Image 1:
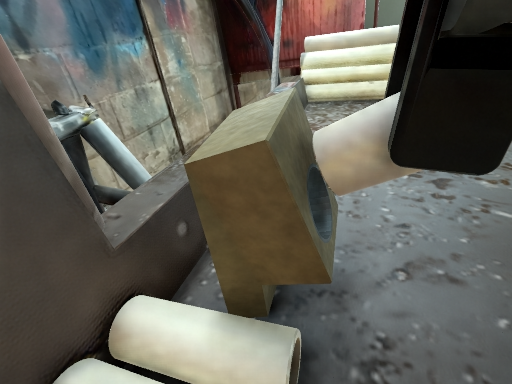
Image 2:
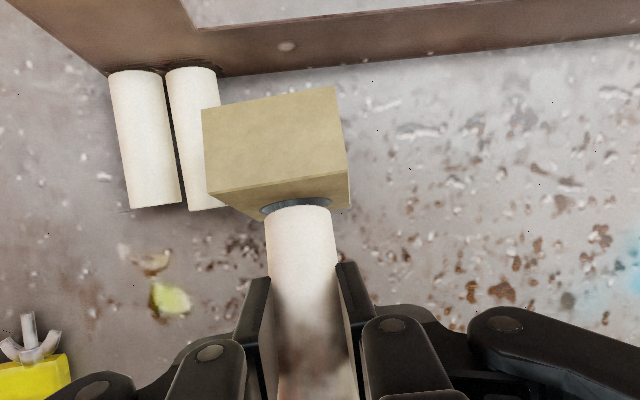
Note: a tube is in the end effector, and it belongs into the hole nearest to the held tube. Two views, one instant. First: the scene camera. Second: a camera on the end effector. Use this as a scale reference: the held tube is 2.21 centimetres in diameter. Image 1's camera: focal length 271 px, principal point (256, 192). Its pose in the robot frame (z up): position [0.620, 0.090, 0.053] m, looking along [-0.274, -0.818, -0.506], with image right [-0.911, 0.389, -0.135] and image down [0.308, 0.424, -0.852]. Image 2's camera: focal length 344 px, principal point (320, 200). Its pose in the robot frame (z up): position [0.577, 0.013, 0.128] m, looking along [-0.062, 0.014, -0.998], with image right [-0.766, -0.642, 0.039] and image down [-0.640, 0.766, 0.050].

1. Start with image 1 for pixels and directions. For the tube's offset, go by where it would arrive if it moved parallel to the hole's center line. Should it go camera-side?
No.
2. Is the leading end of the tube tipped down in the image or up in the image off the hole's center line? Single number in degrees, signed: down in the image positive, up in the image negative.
8
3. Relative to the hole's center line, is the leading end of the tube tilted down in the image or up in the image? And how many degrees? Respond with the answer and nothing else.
Down, 8°
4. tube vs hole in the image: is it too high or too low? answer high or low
high
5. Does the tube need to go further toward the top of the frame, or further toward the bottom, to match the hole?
Further toward the bottom
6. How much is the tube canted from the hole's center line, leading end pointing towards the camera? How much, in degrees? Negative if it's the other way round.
-5
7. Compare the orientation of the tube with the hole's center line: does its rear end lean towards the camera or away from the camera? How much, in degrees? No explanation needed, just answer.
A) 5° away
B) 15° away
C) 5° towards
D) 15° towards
C
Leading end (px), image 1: (328, 163)
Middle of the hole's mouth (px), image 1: (320, 202)
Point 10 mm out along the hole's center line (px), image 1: (350, 197)
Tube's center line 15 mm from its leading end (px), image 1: (375, 145)
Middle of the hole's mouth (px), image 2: (296, 206)
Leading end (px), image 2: (297, 216)
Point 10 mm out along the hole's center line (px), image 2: (299, 233)
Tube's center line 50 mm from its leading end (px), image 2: (317, 383)
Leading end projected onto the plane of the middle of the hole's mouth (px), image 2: (295, 198)
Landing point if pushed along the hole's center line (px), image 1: (309, 168)
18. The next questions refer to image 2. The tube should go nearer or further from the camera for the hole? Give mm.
Further, 13.6 mm.
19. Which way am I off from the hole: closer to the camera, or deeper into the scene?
Closer to the camera.
